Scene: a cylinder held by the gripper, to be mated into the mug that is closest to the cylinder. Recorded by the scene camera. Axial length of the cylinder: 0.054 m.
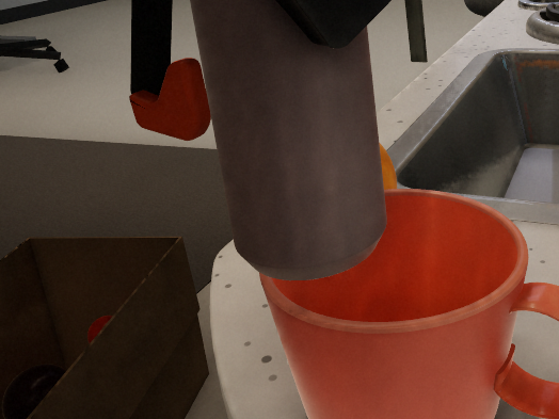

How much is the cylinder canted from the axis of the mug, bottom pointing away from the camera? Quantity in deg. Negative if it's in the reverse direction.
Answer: -2
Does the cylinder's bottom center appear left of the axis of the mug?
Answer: Yes
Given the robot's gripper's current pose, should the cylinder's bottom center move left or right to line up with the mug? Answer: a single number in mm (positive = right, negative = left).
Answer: 15.7
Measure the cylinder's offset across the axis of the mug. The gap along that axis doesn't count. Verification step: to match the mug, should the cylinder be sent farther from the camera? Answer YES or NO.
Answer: YES
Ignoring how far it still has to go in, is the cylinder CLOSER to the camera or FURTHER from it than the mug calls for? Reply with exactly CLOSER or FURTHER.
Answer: CLOSER
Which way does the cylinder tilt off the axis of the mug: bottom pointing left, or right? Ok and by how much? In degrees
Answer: Right, 1°
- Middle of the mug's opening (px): (393, 246)
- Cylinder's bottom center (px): (314, 246)
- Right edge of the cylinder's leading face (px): (381, 238)
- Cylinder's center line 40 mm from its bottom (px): (283, 31)
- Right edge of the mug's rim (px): (513, 232)
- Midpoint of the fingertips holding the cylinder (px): (313, 7)
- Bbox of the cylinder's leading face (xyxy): [245, 216, 381, 284]
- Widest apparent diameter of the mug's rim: 248 px
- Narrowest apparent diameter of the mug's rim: 129 px
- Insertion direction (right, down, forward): [0.06, 0.94, 0.32]
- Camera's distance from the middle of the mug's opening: 14.6 cm
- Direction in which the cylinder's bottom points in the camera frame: [0.08, 0.95, 0.29]
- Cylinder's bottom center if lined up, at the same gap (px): (389, 193)
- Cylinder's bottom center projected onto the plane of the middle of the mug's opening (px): (321, 306)
